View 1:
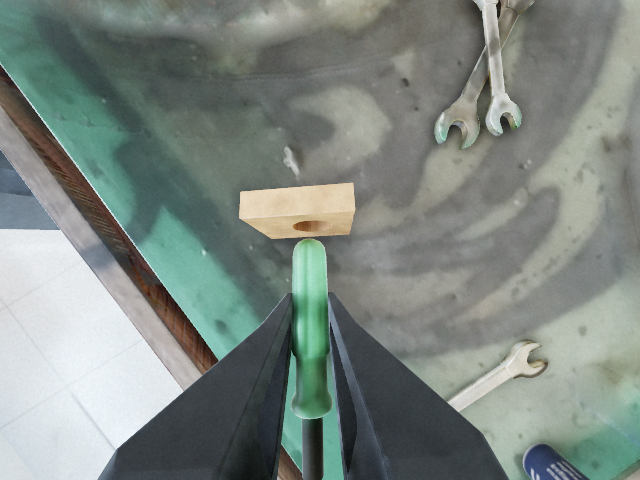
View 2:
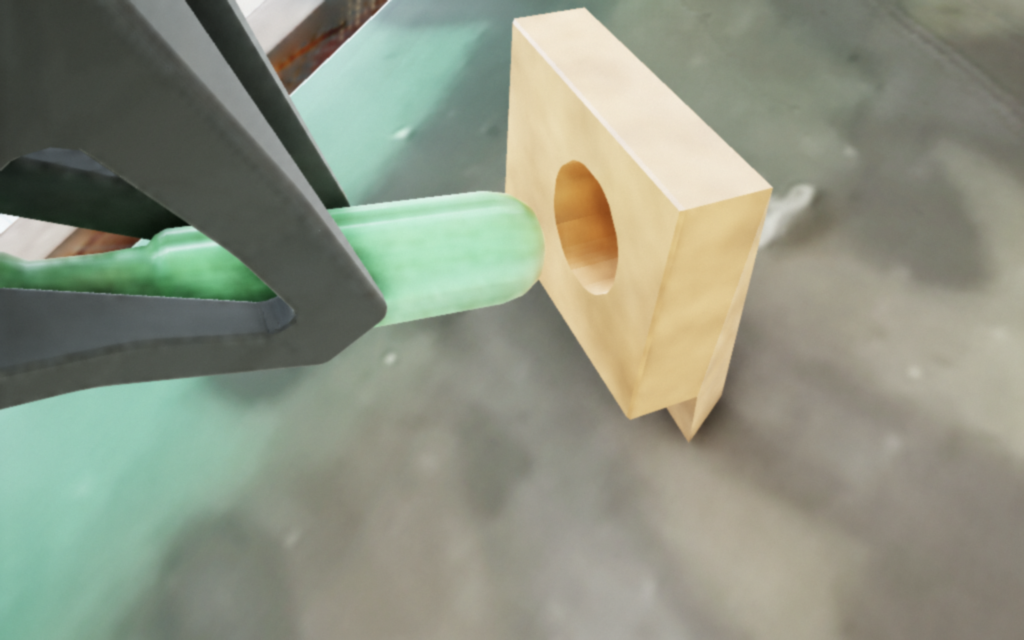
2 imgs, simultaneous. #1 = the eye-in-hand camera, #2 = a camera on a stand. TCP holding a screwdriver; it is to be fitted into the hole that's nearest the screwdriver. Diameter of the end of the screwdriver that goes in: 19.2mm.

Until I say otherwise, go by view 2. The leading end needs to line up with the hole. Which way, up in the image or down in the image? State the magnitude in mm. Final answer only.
up, 0.1 mm
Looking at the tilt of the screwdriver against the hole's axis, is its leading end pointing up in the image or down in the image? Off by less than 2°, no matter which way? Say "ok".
down
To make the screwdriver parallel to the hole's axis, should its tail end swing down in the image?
yes
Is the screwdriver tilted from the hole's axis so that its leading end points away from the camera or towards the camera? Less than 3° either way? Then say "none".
away
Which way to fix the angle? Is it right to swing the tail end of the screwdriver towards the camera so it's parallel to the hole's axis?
no
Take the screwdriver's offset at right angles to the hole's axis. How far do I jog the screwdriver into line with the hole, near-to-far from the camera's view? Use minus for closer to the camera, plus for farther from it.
-3.4 mm
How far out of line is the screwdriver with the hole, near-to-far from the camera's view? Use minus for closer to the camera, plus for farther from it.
+3.4 mm
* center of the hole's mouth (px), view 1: (312, 226)
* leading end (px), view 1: (309, 240)
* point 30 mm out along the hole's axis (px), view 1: (314, 277)
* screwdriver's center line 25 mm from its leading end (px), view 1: (310, 282)
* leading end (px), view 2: (536, 241)
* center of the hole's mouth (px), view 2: (583, 229)
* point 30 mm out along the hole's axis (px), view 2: (418, 270)
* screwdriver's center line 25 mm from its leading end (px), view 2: (399, 262)
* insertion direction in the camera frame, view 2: [0.92, -0.26, 0.30]
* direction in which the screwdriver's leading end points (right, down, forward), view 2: [0.90, -0.18, 0.39]
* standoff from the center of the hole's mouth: 7.7 mm
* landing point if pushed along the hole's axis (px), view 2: (576, 231)
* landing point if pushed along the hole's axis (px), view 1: (309, 227)
